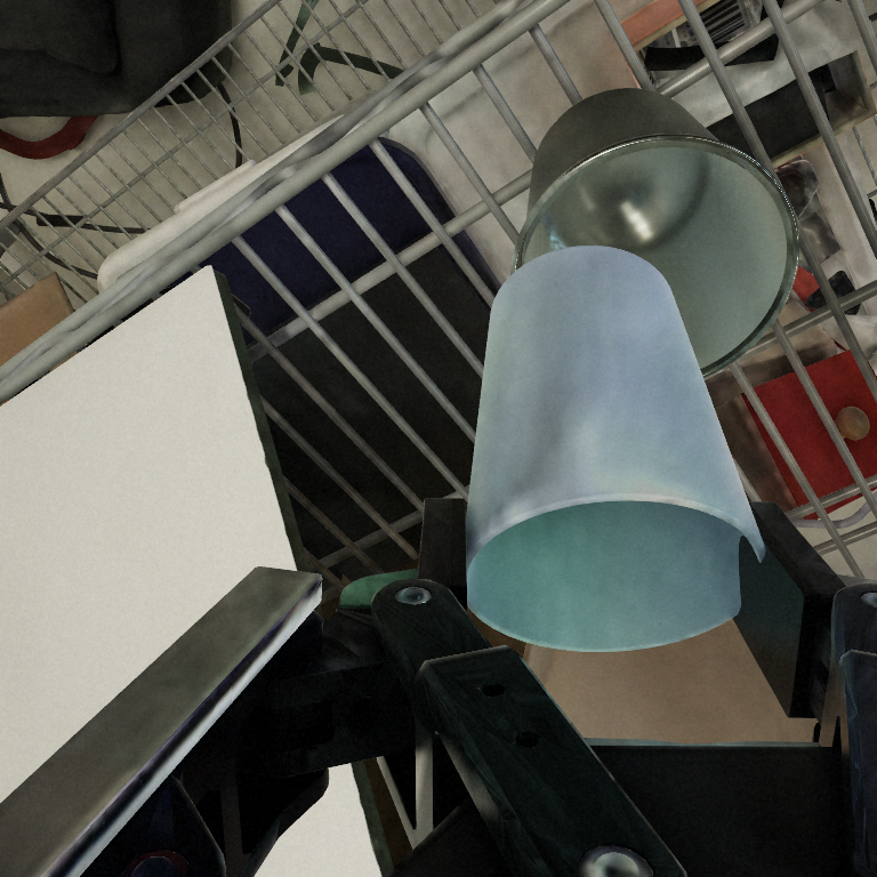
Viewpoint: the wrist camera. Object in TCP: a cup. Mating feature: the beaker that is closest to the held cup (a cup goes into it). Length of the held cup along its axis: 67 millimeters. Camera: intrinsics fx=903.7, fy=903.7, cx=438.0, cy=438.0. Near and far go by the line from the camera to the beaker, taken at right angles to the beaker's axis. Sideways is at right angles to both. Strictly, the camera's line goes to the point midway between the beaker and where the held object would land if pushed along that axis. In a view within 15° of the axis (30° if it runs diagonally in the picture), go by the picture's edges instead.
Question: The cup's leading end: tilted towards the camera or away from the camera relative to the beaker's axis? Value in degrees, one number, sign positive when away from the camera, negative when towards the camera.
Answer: -12

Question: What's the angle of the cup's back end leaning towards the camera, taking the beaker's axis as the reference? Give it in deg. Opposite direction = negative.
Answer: -12

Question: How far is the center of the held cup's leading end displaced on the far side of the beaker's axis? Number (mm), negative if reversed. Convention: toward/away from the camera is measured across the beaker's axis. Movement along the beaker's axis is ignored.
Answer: -19.8

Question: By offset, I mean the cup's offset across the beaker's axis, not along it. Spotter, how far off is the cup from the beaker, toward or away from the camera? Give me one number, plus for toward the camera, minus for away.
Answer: +19.8 mm

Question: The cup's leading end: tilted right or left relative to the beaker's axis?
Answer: right

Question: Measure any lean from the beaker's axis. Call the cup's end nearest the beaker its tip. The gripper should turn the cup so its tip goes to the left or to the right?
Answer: So the tip goes to the left.

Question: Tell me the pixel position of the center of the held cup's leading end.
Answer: (580, 313)

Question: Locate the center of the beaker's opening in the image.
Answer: (652, 276)

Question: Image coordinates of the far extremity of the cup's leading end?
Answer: (601, 372)

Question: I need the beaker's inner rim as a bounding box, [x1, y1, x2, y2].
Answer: [516, 141, 793, 389]

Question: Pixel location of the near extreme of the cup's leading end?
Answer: (556, 245)

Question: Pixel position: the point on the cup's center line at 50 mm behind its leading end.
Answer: (602, 501)

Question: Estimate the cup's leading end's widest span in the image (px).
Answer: 183 px

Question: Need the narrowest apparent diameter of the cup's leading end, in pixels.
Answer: 132 px

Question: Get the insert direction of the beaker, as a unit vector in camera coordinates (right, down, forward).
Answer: [0.02, -0.62, 0.79]

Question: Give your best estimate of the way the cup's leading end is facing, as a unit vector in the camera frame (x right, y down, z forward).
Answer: [0.02, -0.78, 0.63]

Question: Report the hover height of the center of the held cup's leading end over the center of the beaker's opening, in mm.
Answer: 40.8 mm

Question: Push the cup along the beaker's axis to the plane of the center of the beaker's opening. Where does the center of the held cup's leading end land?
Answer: (564, 232)

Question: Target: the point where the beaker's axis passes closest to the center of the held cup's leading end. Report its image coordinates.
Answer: (682, 362)
